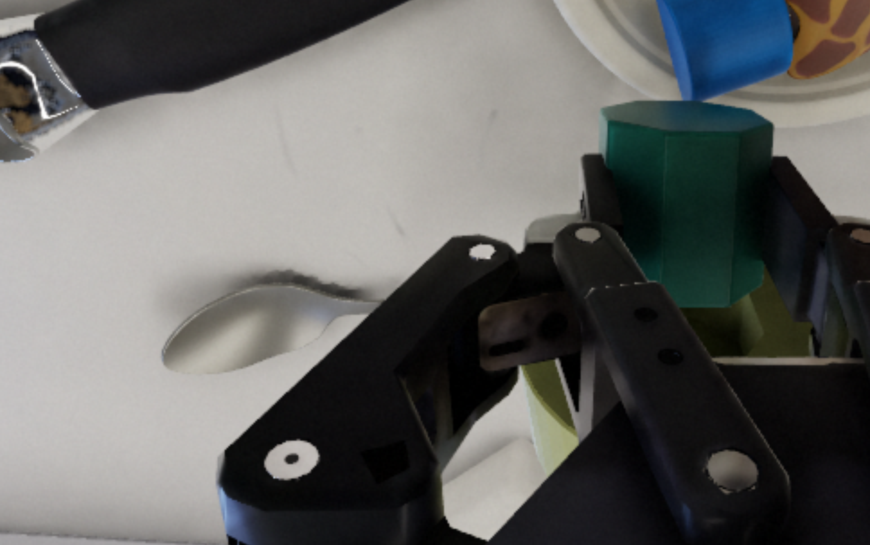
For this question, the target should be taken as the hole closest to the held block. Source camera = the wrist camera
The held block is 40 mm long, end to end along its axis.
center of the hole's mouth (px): [674, 315]
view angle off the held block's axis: 66 degrees
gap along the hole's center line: 14 mm
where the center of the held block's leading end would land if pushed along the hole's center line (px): [675, 313]
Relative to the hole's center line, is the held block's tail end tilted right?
yes
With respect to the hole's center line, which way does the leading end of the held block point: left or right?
left
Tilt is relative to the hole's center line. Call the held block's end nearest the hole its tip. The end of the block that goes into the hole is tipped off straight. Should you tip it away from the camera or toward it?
away
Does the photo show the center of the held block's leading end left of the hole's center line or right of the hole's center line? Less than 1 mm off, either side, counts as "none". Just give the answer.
none
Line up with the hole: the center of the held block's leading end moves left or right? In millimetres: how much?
0 mm
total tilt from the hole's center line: 23 degrees
